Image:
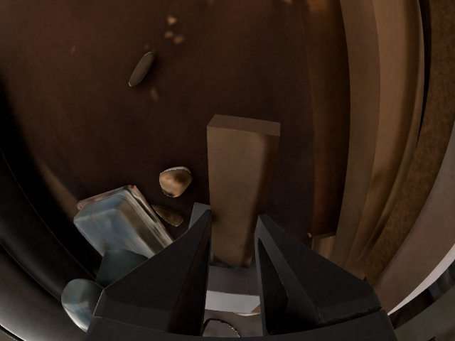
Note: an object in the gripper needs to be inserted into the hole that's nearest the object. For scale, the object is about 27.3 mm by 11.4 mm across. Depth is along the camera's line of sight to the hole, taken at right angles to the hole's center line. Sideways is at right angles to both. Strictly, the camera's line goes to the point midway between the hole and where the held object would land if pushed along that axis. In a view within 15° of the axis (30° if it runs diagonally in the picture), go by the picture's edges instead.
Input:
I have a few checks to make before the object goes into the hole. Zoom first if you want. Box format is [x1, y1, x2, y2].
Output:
[180, 150, 330, 300]
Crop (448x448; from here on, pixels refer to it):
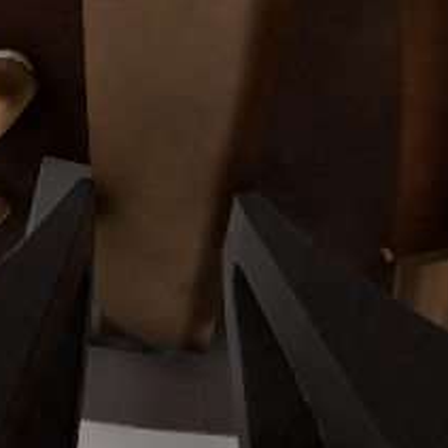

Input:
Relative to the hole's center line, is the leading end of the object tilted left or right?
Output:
right

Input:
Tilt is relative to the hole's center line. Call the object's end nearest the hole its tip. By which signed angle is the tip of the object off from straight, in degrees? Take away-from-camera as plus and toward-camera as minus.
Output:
+14°

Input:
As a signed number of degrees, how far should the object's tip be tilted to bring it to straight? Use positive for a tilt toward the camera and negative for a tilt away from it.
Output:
+14°

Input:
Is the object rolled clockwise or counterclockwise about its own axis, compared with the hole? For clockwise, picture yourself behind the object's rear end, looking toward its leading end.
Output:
clockwise

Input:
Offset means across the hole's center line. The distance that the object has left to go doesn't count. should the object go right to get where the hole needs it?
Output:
no

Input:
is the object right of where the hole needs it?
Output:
yes

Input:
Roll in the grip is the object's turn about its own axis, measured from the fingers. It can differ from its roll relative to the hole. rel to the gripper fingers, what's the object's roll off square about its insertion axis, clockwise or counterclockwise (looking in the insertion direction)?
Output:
clockwise

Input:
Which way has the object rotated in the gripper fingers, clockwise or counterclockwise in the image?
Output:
Clockwise
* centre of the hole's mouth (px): (131, 333)
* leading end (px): (158, 326)
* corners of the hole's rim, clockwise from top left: (80, 305), (181, 322), (183, 359), (77, 343)
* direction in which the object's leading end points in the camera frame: [-0.02, 0.77, 0.64]
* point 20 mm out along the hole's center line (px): (153, 290)
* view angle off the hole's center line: 36 degrees
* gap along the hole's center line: 6.1 mm
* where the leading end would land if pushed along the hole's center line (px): (151, 338)
